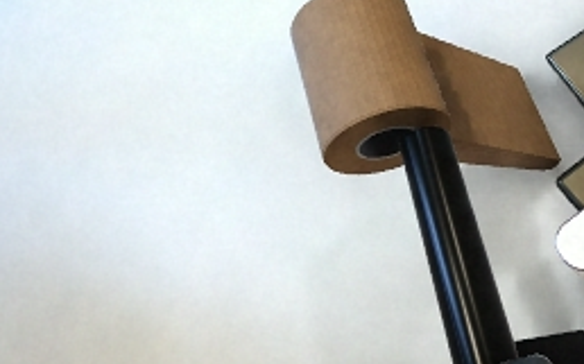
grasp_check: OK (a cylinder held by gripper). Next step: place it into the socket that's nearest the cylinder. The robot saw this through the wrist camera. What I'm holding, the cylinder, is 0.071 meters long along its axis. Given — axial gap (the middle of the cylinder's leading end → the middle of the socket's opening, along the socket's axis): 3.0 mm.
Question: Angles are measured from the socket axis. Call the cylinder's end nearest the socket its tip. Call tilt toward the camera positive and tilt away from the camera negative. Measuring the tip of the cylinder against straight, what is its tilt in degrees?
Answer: -5°
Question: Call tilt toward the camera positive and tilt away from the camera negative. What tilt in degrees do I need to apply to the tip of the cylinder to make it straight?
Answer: +5°
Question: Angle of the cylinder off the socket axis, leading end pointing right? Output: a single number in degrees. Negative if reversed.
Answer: 4
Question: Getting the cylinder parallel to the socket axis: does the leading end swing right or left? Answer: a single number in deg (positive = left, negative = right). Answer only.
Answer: 4
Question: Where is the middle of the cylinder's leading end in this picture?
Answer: (424, 139)
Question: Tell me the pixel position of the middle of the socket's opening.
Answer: (388, 143)
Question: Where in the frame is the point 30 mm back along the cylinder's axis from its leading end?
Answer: (473, 316)
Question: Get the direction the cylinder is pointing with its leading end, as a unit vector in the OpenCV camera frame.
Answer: [-0.21, -0.81, 0.55]
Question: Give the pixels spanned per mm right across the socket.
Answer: 5.7
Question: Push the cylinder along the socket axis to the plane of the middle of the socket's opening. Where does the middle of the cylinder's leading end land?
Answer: (418, 124)
